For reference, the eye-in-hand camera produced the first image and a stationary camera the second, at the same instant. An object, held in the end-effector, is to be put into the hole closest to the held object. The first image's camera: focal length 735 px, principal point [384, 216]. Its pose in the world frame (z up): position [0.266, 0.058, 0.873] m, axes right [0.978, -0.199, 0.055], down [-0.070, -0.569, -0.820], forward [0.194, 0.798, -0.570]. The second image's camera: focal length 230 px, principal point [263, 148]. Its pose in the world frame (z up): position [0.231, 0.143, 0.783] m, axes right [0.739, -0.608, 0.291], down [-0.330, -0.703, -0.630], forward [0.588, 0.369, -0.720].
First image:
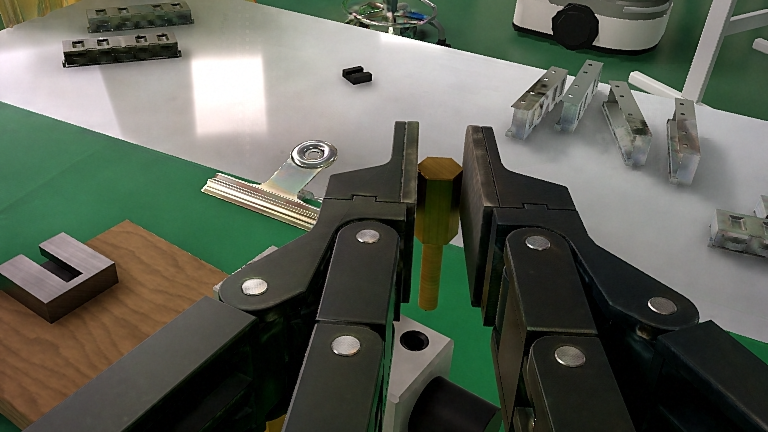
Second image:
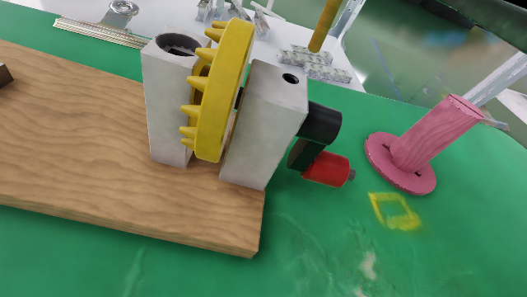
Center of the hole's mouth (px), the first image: [414, 340]
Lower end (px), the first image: [427, 306]
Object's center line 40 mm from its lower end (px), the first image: [439, 171]
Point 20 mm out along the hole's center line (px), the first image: [420, 283]
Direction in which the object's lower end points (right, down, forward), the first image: [-0.03, 0.83, 0.56]
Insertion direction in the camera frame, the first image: [-0.05, 0.82, 0.57]
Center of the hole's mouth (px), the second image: [290, 78]
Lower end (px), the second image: [312, 50]
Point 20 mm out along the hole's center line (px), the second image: [310, 34]
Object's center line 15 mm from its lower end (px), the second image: [330, 10]
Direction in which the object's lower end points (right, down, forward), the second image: [-0.26, 0.64, 0.72]
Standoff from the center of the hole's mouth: 14.8 mm
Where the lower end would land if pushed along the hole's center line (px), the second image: [297, 82]
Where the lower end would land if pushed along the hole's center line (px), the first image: [422, 348]
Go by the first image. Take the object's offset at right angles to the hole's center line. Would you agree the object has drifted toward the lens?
Yes
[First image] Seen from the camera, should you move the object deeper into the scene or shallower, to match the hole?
Deeper
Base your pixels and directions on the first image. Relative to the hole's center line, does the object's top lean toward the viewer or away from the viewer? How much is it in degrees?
Away, 1°
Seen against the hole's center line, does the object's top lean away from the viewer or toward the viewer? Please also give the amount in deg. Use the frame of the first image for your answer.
Away, 1°
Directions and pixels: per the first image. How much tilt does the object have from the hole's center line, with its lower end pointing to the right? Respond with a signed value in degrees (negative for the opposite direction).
1
